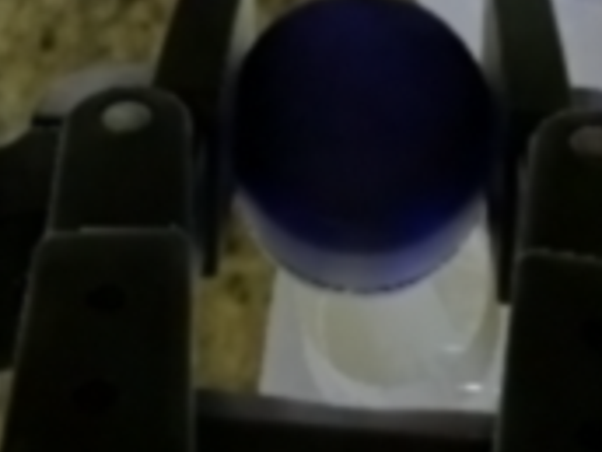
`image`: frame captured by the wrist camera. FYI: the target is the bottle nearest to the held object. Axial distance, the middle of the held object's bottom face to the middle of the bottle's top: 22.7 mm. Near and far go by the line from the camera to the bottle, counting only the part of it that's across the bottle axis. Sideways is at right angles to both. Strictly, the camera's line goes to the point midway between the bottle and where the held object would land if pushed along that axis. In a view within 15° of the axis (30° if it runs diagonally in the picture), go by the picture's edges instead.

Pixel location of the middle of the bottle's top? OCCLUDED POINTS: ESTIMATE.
(389, 278)
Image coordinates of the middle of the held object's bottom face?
(360, 166)
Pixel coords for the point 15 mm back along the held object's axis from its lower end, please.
(358, 120)
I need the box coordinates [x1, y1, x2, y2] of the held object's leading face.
[236, 46, 487, 300]
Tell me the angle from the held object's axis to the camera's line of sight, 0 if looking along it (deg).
19
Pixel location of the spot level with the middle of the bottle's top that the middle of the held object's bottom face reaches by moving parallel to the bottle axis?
(390, 225)
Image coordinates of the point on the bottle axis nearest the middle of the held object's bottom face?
(359, 223)
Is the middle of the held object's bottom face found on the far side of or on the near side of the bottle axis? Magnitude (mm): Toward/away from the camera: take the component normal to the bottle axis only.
5.9 mm to the far side
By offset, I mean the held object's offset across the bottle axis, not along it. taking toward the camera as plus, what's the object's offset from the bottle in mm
-5.9 mm
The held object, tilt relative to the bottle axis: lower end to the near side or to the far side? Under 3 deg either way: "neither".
Far side
